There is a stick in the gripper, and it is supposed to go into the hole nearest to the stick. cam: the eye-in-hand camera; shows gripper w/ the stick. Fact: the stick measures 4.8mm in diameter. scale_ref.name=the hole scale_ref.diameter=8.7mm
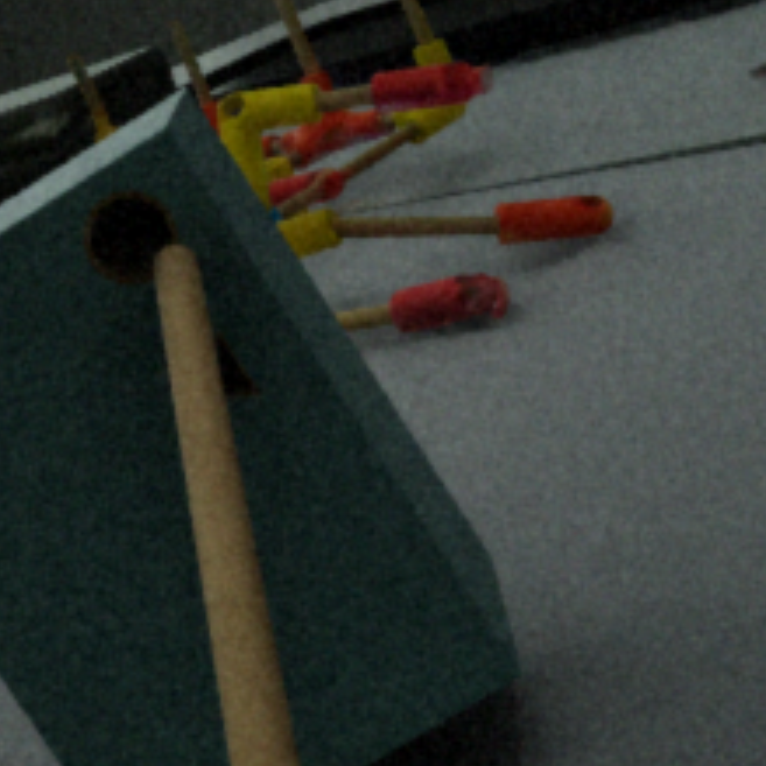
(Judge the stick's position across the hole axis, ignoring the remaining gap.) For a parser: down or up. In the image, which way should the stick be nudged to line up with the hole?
up
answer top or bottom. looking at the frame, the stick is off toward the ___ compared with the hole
bottom
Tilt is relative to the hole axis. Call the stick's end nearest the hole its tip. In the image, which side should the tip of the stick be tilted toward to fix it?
Right
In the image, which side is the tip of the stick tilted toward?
Left
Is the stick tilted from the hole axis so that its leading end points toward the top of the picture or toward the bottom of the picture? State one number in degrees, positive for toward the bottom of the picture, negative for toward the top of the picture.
-14
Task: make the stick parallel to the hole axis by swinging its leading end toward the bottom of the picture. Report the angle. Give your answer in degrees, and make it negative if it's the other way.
+14
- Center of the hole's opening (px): [130, 238]
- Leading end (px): [175, 263]
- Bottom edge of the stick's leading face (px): [175, 284]
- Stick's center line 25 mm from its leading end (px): [195, 377]
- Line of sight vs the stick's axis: 26°
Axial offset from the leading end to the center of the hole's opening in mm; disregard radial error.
Hard to tell from nearly end-on: about 0 to 21 mm. A look from the side would settle it.
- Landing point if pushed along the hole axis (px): [175, 262]
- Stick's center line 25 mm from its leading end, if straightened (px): [159, 315]
